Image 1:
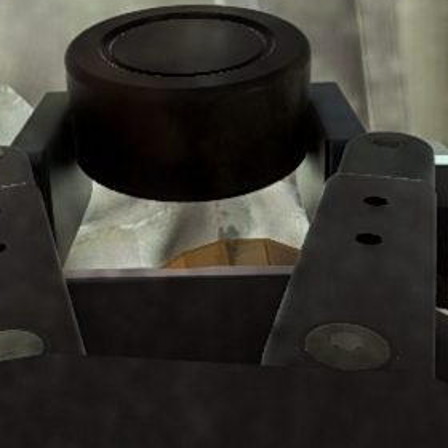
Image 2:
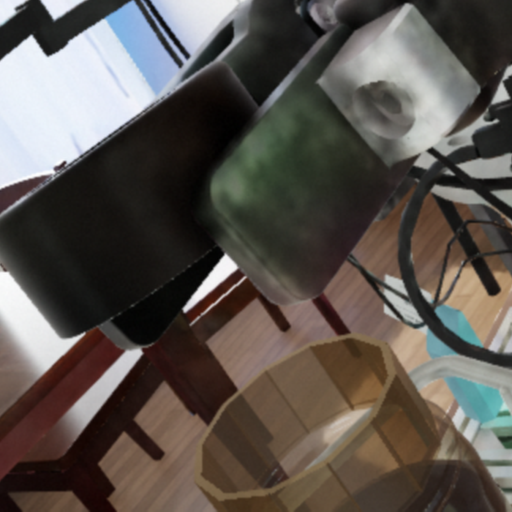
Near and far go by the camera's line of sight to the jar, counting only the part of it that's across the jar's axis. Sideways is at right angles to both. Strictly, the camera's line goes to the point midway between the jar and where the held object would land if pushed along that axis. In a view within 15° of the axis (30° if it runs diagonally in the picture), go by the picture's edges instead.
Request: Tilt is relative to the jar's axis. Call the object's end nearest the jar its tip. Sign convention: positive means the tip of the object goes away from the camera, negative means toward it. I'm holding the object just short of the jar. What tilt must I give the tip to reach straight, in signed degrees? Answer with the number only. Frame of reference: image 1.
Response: -4
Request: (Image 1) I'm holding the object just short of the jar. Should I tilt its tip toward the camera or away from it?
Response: Toward the camera.
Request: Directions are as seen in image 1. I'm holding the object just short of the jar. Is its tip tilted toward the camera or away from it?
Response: Away from the camera.
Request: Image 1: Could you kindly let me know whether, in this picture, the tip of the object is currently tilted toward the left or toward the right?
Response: The tip is tilted toward the left.
